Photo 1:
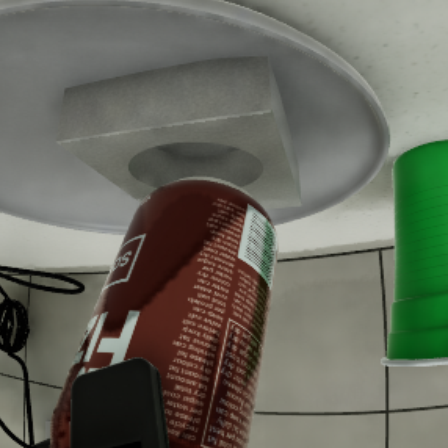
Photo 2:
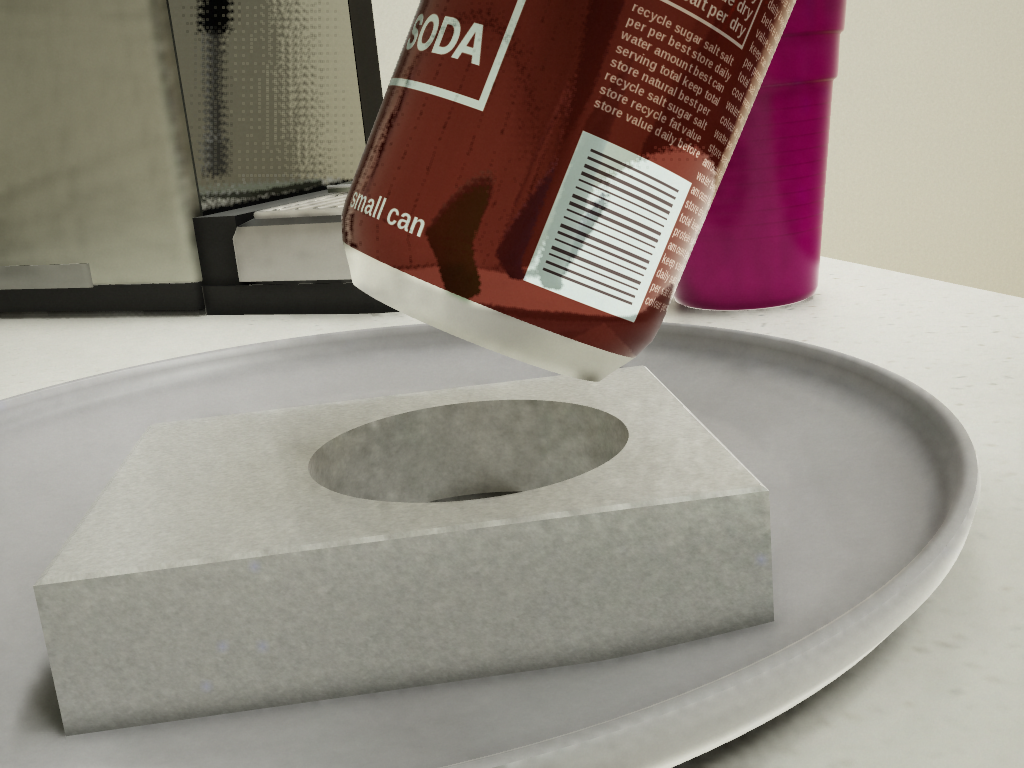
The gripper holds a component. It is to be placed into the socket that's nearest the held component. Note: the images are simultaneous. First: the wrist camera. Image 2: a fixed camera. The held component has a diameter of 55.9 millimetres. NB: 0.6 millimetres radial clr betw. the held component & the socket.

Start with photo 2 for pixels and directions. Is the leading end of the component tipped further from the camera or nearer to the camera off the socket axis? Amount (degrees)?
nearer, 6°
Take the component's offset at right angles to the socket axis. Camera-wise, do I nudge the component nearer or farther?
farther
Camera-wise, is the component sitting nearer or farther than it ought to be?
nearer
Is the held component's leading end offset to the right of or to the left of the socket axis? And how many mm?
right, 3.5 mm
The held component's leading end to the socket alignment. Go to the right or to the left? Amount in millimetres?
left, 3.5 mm
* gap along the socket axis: 21.8 mm
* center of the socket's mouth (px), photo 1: (195, 171)
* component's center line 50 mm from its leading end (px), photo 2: (589, 47)
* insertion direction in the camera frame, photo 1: [0.00, -0.93, 0.37]
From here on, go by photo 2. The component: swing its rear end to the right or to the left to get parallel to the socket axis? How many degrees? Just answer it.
left, 28°
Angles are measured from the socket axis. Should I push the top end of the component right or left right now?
Left
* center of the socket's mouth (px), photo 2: (468, 444)
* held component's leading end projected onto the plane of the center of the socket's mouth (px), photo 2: (489, 454)
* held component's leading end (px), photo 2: (476, 332)
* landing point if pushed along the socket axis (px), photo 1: (210, 166)
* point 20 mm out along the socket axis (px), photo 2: (456, 335)
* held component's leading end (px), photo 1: (210, 217)
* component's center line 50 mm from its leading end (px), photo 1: (179, 329)
